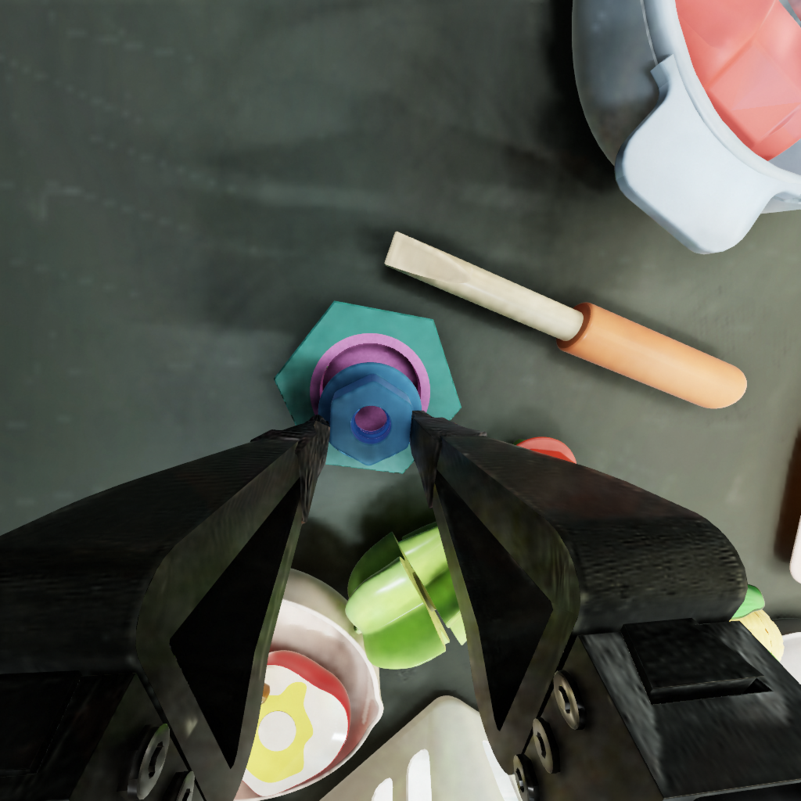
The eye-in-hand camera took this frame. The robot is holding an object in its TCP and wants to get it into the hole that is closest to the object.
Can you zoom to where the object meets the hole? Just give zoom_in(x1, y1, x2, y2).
zoom_in(250, 280, 450, 480)
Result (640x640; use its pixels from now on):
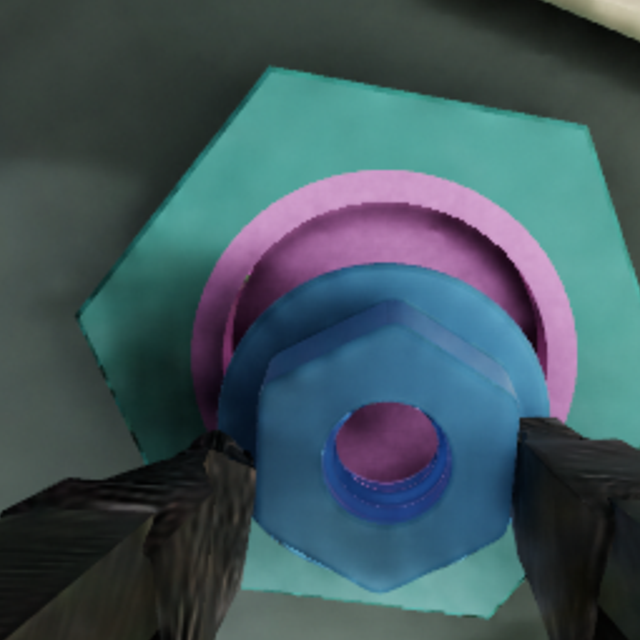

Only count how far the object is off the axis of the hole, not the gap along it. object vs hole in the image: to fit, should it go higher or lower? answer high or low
high

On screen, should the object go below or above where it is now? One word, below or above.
above

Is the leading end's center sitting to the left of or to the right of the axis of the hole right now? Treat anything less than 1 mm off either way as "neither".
neither
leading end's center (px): [386, 422]
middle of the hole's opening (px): [387, 364]
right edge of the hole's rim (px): [547, 361]
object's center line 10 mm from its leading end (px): [387, 453]
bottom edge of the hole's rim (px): [390, 515]
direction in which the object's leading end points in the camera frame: [-0.09, -0.27, 0.96]
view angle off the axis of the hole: 14°

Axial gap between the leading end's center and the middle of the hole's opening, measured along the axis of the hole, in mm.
Hard to tell from nearly end-on: roughly 0 to 13 mm. A look from the side would settle it.
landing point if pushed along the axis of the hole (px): [385, 404]
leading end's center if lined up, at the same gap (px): [387, 380]
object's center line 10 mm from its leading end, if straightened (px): [387, 452]
